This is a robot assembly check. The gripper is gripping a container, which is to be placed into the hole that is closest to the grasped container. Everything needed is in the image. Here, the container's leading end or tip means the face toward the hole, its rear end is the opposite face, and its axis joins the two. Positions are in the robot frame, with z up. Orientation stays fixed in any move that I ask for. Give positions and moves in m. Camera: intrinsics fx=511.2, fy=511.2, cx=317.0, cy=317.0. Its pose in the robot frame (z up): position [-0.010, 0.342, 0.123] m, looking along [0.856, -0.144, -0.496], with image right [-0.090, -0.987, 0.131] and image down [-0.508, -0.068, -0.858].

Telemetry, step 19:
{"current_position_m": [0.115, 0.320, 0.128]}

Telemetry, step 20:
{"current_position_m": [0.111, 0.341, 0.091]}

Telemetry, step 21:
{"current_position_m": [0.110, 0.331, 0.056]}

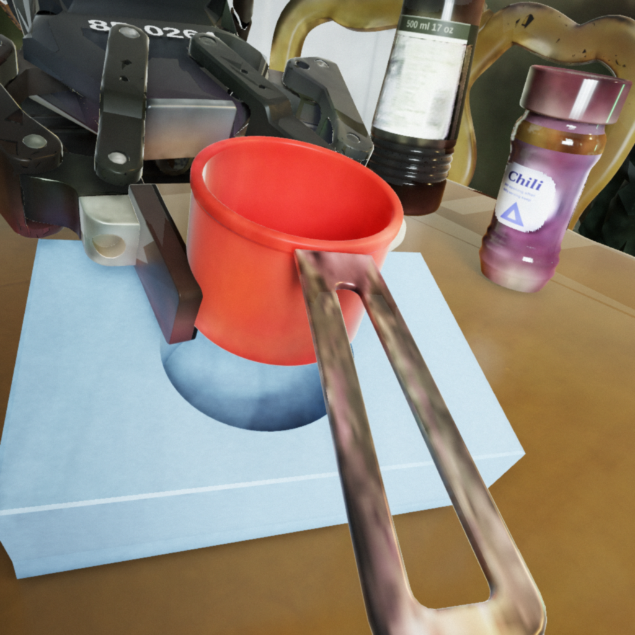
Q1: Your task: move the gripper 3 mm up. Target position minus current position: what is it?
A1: [0.000, 0.000, 0.003]
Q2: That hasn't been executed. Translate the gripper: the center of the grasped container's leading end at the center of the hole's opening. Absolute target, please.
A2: [0.105, 0.333, 0.044]
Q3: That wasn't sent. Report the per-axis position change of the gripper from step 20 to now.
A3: [-0.001, -0.010, -0.035]
